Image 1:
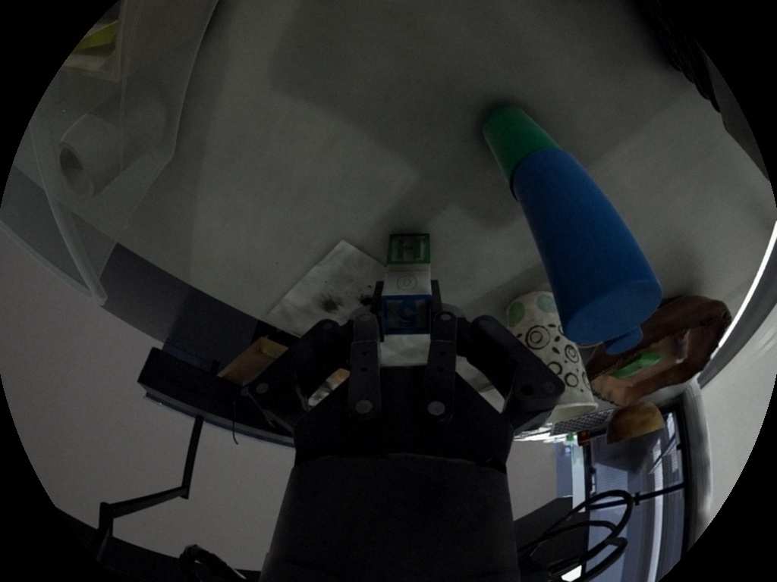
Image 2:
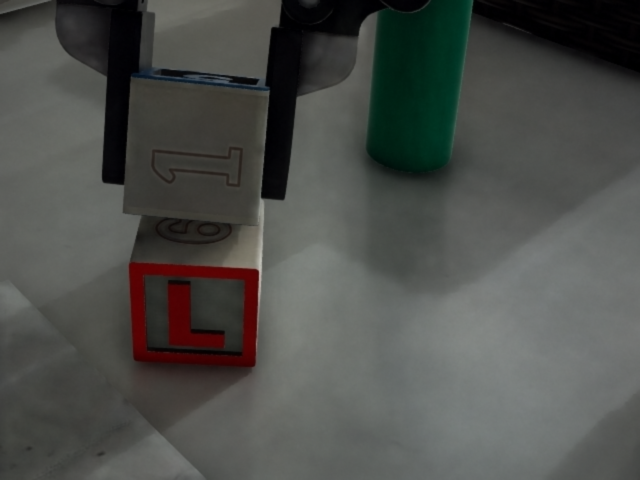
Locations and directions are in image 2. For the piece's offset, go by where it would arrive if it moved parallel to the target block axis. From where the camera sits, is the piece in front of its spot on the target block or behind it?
in front

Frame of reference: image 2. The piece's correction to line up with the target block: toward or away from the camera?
Away

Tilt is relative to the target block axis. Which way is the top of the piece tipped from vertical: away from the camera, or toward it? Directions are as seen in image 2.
away

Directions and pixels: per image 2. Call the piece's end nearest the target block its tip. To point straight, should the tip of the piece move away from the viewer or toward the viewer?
away

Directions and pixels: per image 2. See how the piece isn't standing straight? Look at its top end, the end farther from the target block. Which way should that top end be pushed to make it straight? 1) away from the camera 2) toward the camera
2

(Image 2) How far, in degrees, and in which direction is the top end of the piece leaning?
4° to the right

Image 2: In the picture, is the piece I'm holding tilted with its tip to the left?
Yes

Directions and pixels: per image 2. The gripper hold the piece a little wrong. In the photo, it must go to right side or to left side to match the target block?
Right side

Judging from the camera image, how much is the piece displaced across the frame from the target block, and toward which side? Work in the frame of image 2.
0.9 mm toward the left

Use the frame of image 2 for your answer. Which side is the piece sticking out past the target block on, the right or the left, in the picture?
left
